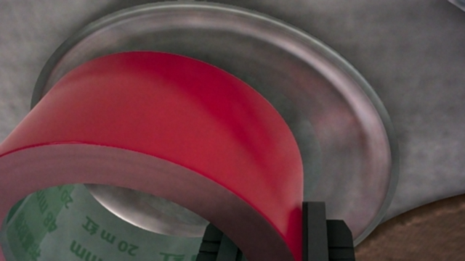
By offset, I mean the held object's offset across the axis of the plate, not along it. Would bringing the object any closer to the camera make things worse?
Yes
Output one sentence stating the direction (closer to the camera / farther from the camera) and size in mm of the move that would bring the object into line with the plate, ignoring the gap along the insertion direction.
Move it 0.9 mm farther from the camera.
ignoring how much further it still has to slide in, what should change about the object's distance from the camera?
make it farther
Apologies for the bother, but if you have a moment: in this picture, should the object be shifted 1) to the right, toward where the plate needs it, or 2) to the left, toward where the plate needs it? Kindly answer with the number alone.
1
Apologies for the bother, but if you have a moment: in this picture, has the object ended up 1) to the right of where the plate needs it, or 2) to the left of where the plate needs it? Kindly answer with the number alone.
2
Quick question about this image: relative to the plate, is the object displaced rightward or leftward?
It's displaced leftward.
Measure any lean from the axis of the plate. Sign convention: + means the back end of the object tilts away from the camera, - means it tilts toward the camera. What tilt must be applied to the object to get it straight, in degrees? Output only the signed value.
+2
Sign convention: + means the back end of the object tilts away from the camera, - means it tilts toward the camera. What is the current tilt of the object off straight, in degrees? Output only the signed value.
-2
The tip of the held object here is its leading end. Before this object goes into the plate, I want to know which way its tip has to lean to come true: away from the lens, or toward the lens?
Toward the lens
